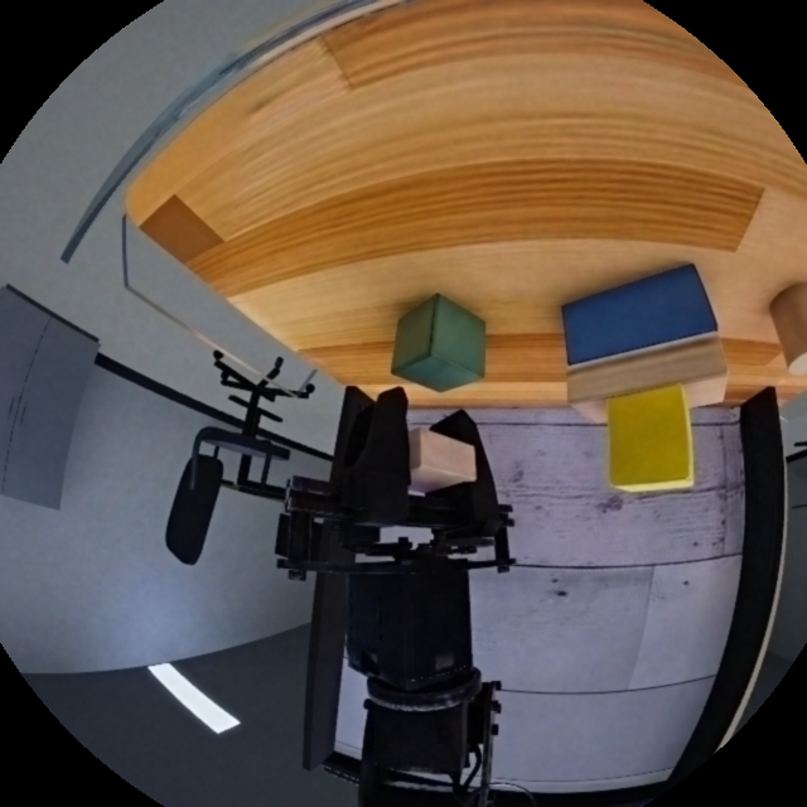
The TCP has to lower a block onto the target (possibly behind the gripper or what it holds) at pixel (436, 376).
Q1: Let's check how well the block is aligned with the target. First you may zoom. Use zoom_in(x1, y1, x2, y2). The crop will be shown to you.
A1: zoom_in(300, 290, 500, 490)
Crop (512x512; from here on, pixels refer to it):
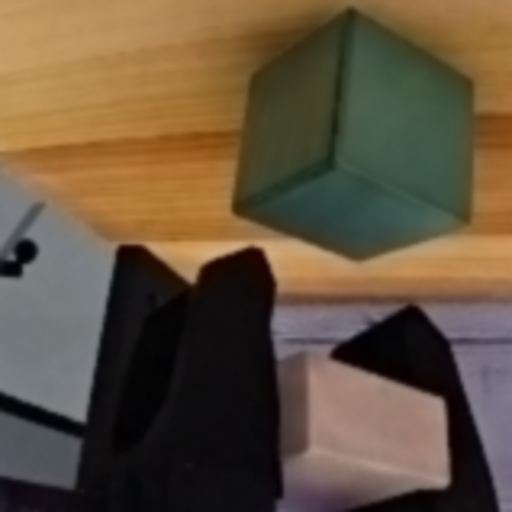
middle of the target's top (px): [348, 221]
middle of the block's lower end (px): [311, 400]
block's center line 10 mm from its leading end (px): [312, 462]
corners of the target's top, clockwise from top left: [225, 215], [334, 162], [475, 229], [358, 266]
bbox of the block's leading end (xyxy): [176, 345, 446, 440]
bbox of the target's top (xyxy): [225, 162, 475, 266]
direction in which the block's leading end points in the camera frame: [0.00, -0.89, 0.46]
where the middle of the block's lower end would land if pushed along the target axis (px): [331, 218]

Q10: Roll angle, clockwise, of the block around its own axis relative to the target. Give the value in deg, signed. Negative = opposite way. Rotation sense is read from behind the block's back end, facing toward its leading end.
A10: 6

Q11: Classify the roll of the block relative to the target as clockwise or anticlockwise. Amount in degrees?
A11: clockwise, 6 degrees

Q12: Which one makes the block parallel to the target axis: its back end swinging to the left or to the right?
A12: left

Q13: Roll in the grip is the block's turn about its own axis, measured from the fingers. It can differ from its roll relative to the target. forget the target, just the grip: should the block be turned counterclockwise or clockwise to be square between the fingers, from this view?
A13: counterclockwise

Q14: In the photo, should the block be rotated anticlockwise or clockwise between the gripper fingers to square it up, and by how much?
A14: It should be rotated 8° anticlockwise between the fingers.

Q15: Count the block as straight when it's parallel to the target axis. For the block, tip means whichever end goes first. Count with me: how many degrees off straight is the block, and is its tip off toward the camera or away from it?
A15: 9 degrees, away from the camera.
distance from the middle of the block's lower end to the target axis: 3 mm
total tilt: 12 degrees
